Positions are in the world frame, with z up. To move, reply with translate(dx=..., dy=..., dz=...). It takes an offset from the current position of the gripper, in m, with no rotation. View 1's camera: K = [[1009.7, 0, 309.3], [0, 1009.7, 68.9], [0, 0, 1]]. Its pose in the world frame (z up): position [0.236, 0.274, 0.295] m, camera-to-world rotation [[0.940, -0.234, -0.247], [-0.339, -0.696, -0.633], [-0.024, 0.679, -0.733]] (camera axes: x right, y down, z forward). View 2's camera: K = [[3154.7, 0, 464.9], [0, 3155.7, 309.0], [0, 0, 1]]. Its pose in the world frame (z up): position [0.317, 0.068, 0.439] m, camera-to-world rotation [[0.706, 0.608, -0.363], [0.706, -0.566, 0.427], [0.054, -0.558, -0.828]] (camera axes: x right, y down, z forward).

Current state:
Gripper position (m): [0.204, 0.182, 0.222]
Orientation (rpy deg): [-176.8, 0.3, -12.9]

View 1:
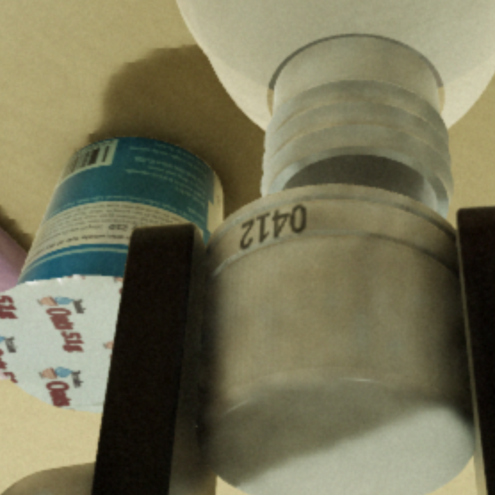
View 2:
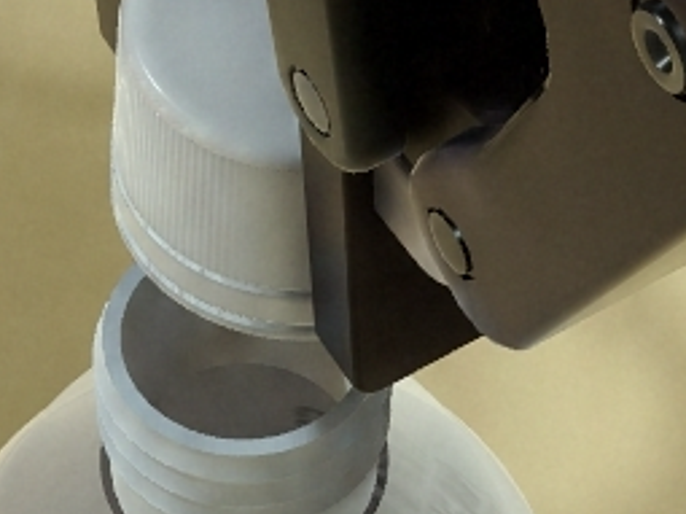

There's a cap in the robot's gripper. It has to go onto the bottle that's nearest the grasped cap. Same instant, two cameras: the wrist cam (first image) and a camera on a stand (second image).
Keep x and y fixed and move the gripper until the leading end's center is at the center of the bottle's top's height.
translate(dx=0.000, dy=0.000, dz=-0.015)

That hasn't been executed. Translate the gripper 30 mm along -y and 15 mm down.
translate(dx=0.000, dy=-0.030, dz=-0.015)
